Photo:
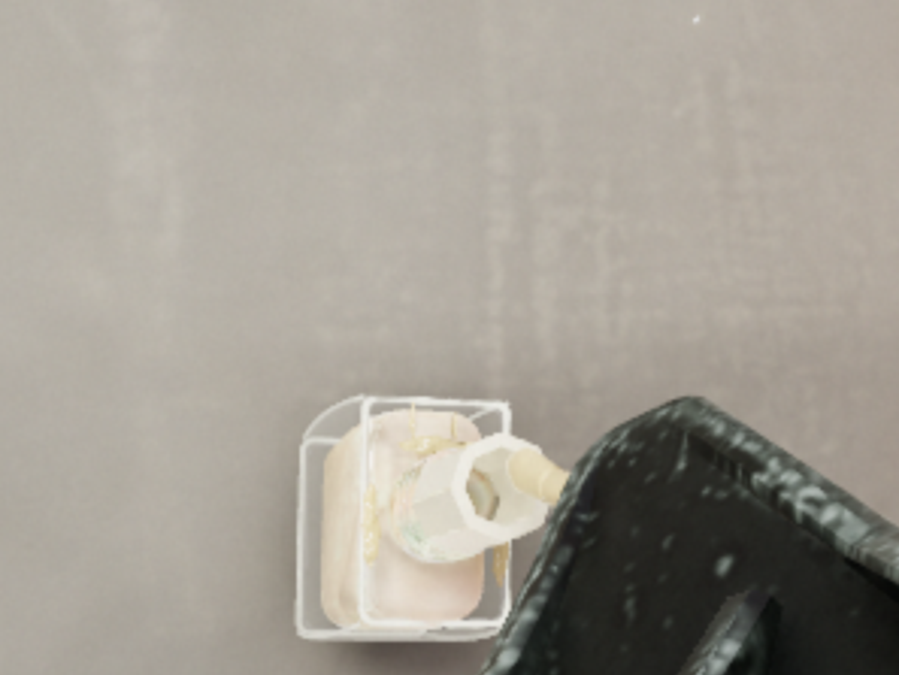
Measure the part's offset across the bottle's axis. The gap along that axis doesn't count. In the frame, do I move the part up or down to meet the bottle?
down
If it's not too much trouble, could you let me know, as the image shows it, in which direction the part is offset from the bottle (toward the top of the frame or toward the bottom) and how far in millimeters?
Toward the top of the frame, 1.8 mm
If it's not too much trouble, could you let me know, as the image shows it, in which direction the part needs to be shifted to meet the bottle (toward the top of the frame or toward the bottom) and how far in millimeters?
Toward the bottom of the frame, 1.8 mm
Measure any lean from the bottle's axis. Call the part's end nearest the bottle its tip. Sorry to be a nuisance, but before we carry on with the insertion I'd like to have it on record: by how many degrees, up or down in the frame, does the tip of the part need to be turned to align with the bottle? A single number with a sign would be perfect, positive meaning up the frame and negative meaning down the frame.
-21°
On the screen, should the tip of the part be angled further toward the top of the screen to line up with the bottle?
No
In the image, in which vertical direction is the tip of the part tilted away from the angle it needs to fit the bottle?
Up
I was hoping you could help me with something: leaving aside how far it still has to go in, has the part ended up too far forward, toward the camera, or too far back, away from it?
back
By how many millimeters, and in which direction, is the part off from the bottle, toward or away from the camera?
0.8 mm away from the camera
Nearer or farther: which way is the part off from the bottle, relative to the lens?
Farther
